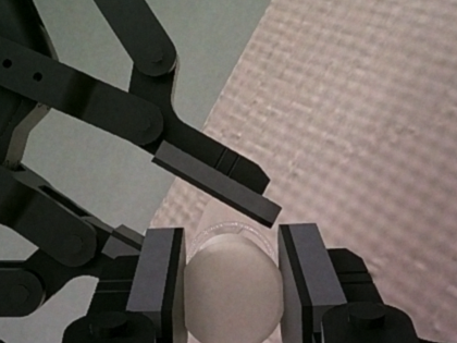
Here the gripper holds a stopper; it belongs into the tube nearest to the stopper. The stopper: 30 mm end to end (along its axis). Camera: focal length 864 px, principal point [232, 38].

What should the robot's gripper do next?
It's lined up and straight, so slide it straight in.

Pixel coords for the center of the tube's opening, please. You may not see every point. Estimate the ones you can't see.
[231, 269]

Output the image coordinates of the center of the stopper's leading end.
[229, 272]

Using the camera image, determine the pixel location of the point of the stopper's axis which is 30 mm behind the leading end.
[231, 297]

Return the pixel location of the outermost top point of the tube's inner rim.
[231, 227]

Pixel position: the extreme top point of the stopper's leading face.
[229, 232]

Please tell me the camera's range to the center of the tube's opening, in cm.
19.4 cm

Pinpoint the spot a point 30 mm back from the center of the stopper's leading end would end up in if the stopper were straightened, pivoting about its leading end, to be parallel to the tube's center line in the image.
[230, 293]

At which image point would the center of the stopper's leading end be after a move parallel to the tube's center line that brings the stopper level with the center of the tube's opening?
[229, 269]
